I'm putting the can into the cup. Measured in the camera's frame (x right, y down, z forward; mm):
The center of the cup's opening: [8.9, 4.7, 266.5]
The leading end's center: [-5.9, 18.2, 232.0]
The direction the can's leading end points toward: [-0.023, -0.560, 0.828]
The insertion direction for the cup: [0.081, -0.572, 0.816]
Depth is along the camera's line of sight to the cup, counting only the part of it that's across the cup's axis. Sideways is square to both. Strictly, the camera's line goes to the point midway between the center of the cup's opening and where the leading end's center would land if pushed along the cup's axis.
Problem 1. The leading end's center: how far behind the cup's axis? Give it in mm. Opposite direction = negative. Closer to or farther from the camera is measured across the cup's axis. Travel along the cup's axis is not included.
-8
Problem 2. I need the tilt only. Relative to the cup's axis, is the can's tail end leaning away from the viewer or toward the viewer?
Toward
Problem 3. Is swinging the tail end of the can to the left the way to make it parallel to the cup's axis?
Yes
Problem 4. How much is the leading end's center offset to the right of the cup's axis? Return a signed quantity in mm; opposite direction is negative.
-13
